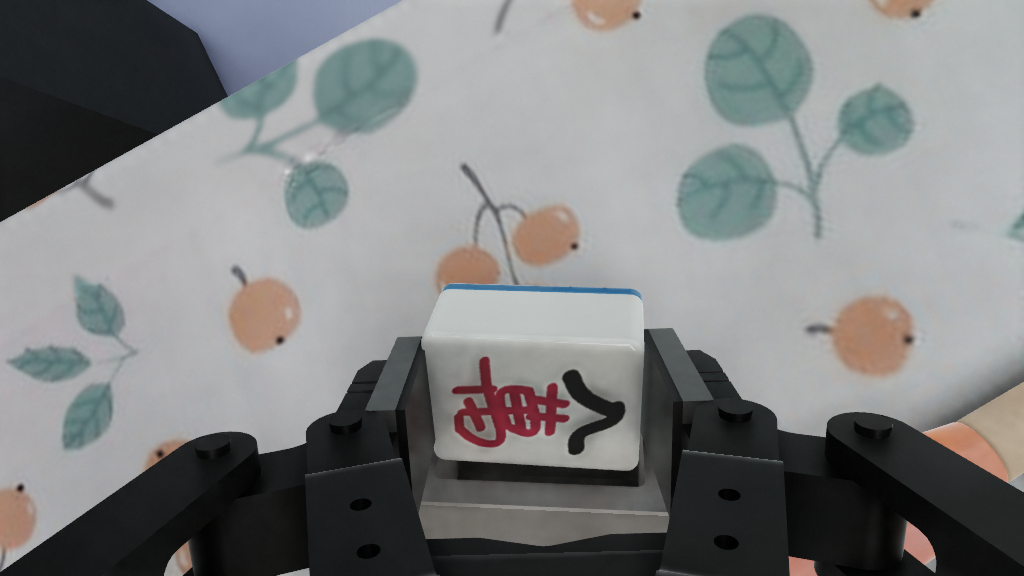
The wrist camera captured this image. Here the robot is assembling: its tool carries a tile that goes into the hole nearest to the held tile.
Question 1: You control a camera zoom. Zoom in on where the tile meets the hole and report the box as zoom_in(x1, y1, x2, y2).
zoom_in(330, 180, 700, 550)
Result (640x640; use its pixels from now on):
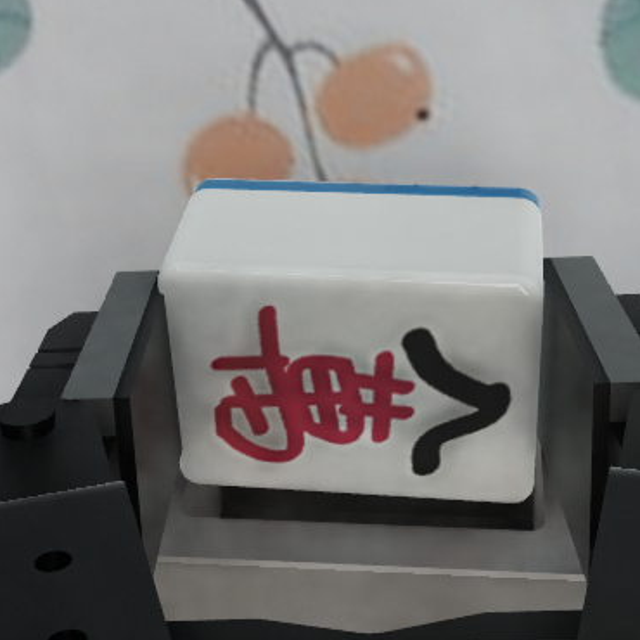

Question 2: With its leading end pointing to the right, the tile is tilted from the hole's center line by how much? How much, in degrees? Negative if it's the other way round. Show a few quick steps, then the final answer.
Leading end at (361, 440)
30 mm back along its center line: (355, 241)
If it were straight, that would be at (354, 239)
The difference has a component of 1.4 px to the right
At about 8.58 px/mm, that's 1.4 / 8.58 = 0.2 mm
Its back end leans asin(0.2 / 30) = 0° that way
Final answer: 0

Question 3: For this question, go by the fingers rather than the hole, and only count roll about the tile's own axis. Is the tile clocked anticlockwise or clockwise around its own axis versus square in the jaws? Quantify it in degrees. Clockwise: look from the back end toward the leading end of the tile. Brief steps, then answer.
Across its leading end, its midline runs from (199, 431) to (530, 449)
Square in the fingers, that would run from (196, 445) to (528, 435)
So it's rolled about 7° clockwise
Final answer: clockwise, 7°

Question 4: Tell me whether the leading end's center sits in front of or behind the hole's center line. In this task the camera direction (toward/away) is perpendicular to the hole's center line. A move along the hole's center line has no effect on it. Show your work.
Leading end at (361, 440), hole at (365, 460)
Gap along the axis ≈ 2.0 mm
Pushed straight in, it lands at (362, 452)
Its miss has a component of 8.0 px away from the viewer
Scale that way ≈ 5.16 px/mm
Offset = 8.0 / 5.16 = 1.6 mm
Final answer: behind

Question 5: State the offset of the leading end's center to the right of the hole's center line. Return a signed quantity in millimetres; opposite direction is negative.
-0.4

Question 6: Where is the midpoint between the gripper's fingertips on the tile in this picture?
(357, 354)

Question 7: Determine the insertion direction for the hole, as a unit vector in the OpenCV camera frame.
[0.05, 0.88, 0.48]

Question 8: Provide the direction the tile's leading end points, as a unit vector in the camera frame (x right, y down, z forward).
[0.04, 0.87, 0.49]
